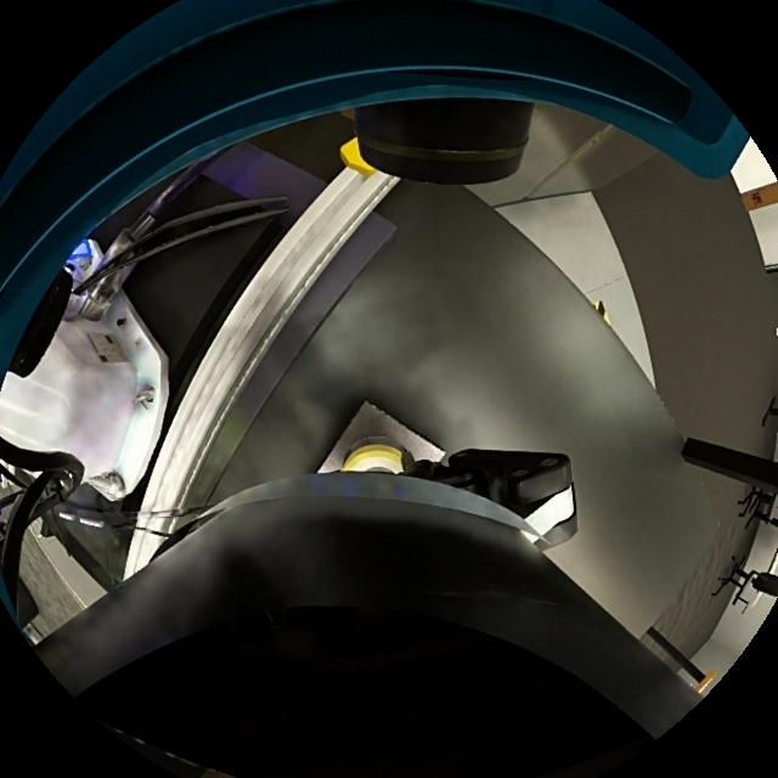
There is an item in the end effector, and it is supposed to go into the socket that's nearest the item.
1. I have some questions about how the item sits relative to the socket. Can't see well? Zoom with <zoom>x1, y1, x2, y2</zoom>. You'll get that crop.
<zoom>300, 410, 450, 560</zoom>
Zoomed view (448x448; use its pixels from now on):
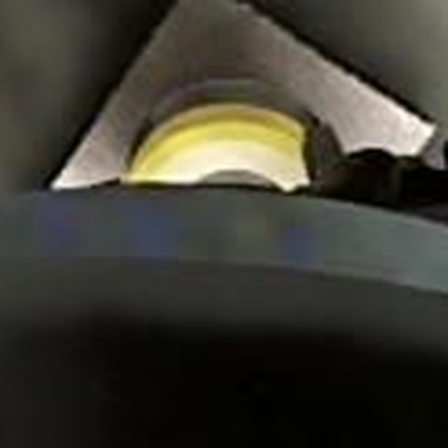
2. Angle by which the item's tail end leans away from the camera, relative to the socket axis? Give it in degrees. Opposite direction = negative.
-2
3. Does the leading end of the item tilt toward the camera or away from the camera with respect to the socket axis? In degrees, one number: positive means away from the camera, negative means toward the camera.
2
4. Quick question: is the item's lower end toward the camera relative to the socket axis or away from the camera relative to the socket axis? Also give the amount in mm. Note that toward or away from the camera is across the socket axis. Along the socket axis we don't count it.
0.2 mm away
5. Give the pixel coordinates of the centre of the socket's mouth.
(231, 169)
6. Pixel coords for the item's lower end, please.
(234, 195)
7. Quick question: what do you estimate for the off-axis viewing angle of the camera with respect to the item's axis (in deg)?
20
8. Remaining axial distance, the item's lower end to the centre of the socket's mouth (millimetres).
14.9 mm
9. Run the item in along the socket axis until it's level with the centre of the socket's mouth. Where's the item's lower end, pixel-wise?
(230, 170)
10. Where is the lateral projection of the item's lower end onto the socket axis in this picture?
(236, 194)
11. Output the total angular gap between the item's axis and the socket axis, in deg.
5
